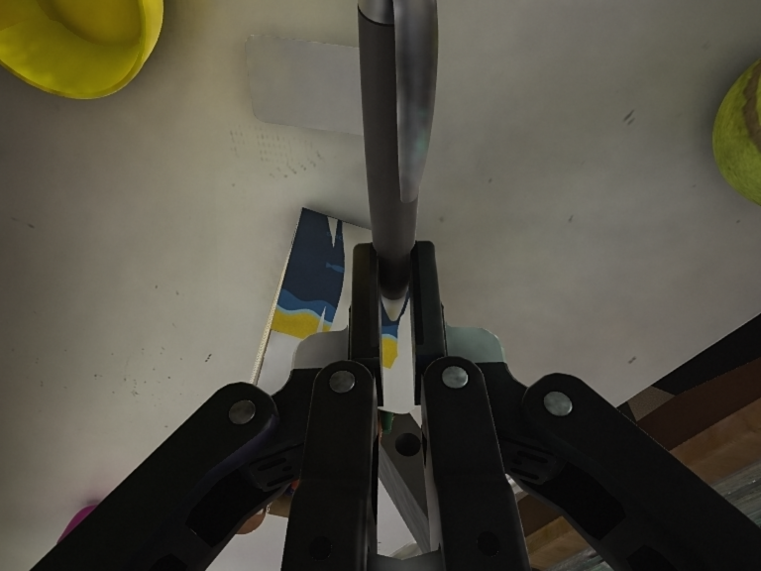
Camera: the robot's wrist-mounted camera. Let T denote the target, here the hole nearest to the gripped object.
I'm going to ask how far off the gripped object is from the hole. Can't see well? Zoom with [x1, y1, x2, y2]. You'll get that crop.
[220, 191, 600, 571]
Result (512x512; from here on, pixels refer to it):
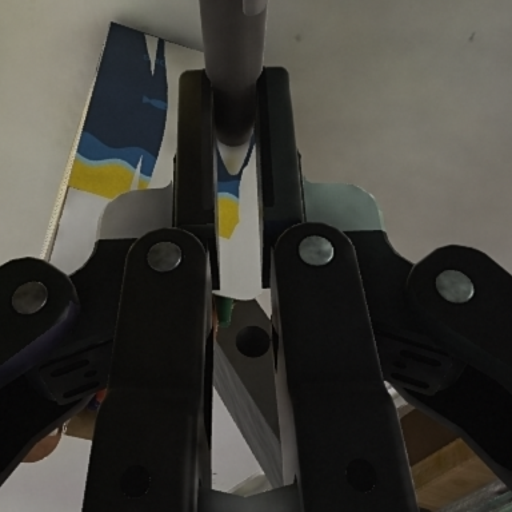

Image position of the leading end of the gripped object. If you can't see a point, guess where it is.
(233, 169)

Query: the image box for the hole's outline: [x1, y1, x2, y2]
[235, 325, 270, 357]

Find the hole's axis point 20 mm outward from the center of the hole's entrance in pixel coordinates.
(254, 309)

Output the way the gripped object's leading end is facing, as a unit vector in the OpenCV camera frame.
[0.03, 0.43, 0.90]

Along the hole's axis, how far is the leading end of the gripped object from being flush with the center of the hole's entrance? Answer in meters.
0.0893 m

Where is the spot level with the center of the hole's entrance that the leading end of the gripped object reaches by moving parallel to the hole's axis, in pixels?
(233, 350)

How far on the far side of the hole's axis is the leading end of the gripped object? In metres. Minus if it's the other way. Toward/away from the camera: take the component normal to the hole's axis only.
-0.0037

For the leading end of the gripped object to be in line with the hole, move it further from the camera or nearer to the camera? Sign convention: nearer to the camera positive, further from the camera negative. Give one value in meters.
-0.0037

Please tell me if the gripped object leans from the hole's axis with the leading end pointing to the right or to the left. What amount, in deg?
0°

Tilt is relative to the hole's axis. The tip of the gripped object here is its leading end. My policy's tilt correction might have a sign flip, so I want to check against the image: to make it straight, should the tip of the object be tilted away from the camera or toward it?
The tip should be tilted toward the camera.
